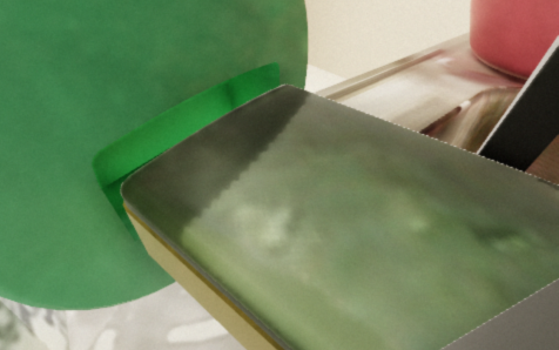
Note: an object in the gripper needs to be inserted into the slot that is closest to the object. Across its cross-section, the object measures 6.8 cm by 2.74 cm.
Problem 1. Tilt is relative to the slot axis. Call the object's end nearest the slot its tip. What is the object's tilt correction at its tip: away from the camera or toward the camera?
The tip needs 3.0° away from the camera.

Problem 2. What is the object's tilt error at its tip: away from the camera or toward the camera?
The tip is off by 3.0° toward the camera.

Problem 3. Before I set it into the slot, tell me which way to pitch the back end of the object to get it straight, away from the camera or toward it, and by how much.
Toward the camera by 3.0°

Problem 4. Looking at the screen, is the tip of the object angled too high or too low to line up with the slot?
Too high

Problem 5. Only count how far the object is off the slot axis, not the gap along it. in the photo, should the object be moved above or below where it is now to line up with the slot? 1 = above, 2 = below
1
